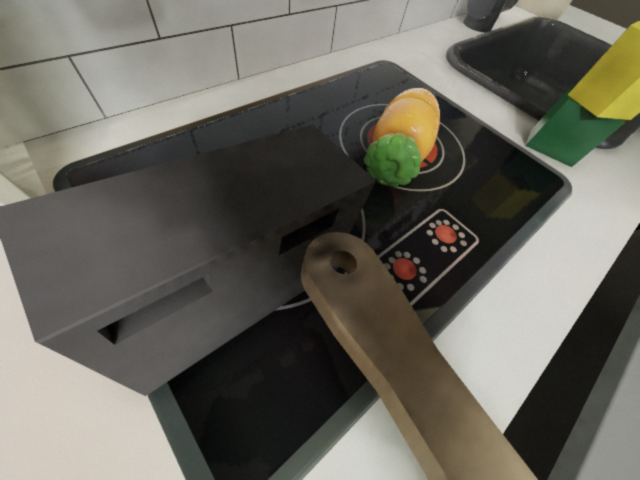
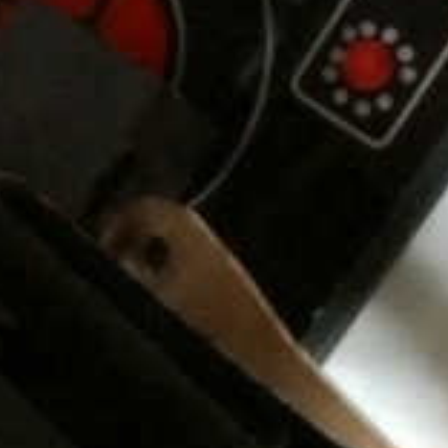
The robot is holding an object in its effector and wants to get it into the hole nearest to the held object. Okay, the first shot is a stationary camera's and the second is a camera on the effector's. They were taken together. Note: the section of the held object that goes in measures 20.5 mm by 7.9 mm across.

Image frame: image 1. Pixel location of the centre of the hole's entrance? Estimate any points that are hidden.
(309, 231)
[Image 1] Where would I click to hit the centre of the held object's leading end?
(321, 242)
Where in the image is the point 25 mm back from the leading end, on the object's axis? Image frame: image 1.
(370, 317)
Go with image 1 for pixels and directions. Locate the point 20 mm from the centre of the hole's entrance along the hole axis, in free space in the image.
(355, 281)
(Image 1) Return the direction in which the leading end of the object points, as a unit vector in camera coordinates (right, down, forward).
[-0.49, -0.74, 0.47]
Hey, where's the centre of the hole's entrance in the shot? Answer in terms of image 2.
(101, 200)
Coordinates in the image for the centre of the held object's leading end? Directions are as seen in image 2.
(121, 214)
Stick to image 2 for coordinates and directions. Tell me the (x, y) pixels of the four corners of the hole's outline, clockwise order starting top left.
(125, 151), (139, 157), (77, 247), (60, 246)
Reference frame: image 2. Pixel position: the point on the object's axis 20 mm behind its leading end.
(190, 291)
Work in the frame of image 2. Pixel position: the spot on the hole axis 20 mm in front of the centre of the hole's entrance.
(183, 260)
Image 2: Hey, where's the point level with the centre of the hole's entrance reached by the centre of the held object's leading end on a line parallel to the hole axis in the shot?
(101, 199)
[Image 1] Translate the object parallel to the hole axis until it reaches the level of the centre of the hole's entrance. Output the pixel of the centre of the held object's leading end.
(310, 230)
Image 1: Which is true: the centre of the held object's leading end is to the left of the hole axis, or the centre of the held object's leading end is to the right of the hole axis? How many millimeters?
Right, 0.4 mm
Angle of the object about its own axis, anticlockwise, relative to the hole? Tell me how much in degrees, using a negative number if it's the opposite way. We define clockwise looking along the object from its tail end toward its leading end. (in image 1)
1
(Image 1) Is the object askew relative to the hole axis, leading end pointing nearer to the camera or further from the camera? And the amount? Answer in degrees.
Further, 8 deg
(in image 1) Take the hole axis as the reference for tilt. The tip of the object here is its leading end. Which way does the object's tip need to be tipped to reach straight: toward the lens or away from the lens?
Toward the lens, by 8°.
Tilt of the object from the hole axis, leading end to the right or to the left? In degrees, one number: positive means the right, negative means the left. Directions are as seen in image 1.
8
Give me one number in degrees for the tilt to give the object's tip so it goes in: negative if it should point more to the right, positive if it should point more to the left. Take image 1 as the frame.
+8°
